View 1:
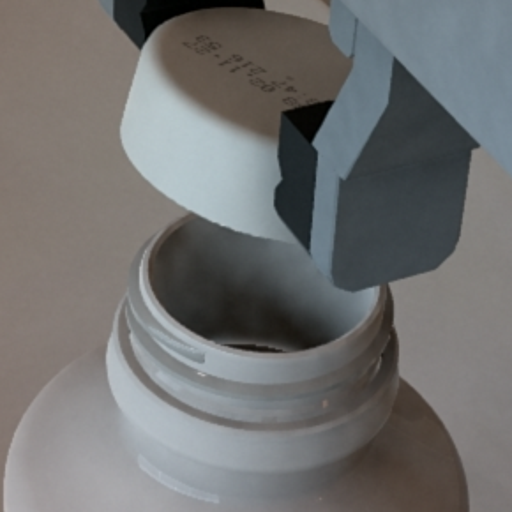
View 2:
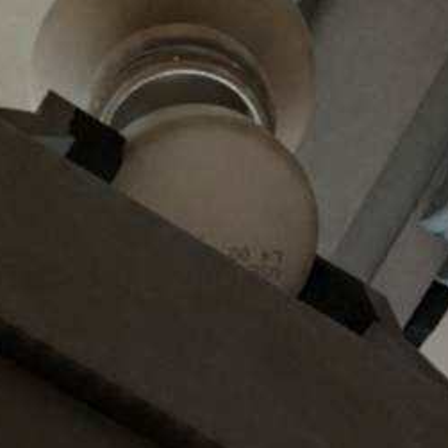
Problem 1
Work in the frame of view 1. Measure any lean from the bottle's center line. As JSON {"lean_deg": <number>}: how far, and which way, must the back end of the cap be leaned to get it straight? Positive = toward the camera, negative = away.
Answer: {"lean_deg": 9}

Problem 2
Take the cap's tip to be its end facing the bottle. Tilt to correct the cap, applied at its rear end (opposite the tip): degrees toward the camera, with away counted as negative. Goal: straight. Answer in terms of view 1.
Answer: 9°

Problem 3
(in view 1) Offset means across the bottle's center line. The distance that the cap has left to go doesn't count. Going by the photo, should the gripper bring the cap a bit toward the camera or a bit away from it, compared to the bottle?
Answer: A bit away from the camera, 3.7 mm.

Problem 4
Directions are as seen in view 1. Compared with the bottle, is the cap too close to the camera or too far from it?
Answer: Too close

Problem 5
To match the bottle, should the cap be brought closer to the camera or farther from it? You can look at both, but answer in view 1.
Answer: Farther

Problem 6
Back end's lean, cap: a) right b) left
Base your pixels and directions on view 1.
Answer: a

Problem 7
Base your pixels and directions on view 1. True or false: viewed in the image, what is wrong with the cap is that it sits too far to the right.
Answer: False

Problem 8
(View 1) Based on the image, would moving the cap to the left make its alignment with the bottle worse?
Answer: Yes

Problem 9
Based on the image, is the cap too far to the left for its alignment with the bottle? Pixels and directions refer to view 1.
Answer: Yes
